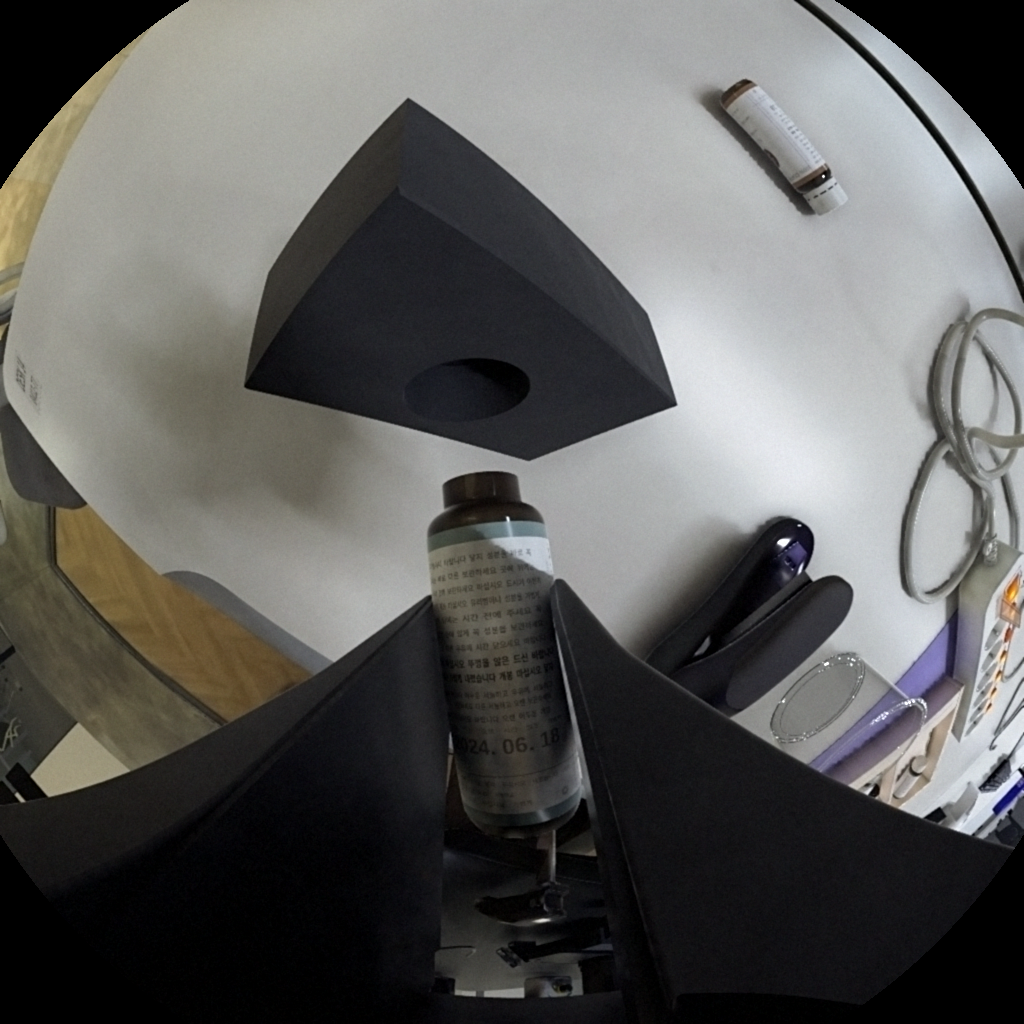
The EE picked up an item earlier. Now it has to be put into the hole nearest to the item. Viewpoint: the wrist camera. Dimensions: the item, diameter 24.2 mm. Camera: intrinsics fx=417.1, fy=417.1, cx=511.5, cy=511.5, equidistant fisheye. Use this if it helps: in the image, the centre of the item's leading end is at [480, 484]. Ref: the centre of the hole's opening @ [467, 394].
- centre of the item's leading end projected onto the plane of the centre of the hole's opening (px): [469, 389]
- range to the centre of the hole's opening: 9.6 cm
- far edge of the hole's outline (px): [470, 421]
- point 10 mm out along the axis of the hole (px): [471, 433]
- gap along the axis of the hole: 0.0223 m
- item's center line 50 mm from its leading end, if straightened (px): [512, 728]
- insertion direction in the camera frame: [-0.13, -0.97, 0.21]
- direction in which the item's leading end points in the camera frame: [-0.13, -0.97, 0.22]

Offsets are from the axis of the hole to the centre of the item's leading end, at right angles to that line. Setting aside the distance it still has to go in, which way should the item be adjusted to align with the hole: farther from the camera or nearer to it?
Farther
